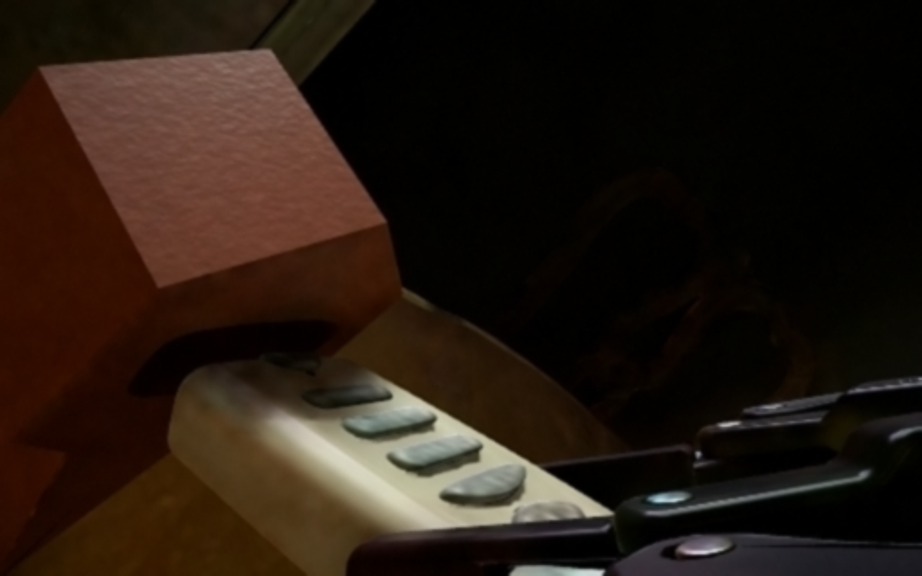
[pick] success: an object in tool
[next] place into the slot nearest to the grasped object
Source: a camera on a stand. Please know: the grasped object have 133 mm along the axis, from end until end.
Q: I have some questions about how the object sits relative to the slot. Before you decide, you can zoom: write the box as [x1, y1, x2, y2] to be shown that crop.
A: [80, 96, 560, 576]
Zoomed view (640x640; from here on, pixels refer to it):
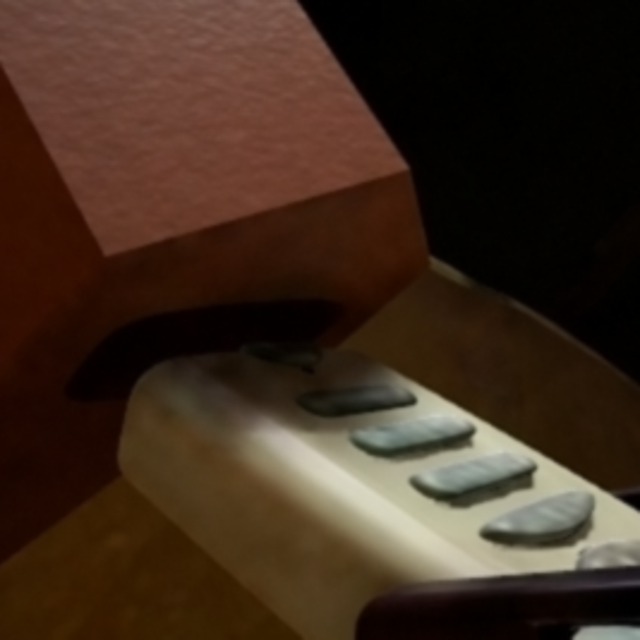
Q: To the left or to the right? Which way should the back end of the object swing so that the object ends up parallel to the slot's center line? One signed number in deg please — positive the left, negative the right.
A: +19
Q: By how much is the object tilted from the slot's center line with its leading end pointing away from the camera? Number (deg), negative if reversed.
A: +22
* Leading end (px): (246, 403)
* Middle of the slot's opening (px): (219, 347)
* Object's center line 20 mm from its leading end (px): (340, 470)
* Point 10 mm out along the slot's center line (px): (250, 401)
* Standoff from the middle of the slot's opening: 9.8 mm
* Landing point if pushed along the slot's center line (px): (216, 350)
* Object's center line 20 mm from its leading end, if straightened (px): (311, 517)
